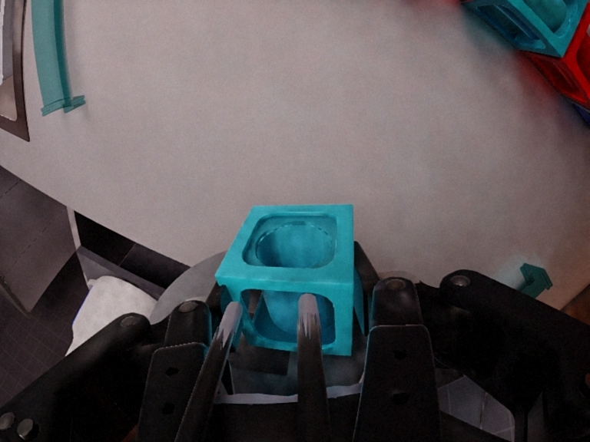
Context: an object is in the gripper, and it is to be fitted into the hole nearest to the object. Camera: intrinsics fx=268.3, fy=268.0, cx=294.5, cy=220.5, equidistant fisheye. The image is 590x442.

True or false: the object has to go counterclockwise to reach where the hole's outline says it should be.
True.
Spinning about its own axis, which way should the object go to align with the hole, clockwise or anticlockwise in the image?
It should go anticlockwise.
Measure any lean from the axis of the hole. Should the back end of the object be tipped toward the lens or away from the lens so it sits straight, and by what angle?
Toward the lens, 4°
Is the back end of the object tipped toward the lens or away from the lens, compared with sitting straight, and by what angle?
Away from the lens, 4°
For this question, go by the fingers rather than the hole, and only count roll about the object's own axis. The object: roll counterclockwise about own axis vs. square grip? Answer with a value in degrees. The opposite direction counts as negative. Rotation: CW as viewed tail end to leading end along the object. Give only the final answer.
-12
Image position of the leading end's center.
(305, 311)
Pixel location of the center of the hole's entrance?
(246, 324)
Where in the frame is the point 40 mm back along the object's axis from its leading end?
(293, 245)
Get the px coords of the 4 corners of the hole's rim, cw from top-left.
(217, 284), (298, 287), (286, 375), (189, 361)
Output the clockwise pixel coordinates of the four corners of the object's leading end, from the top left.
(271, 275), (353, 276), (351, 356), (247, 348)
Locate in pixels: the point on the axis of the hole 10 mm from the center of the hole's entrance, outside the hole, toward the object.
(240, 313)
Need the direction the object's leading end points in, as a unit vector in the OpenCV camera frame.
[0.14, 0.83, 0.54]
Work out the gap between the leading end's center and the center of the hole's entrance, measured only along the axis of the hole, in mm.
3 mm
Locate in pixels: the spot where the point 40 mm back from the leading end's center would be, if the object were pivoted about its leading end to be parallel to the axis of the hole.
(295, 251)
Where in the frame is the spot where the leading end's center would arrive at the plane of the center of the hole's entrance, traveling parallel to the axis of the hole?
(306, 314)
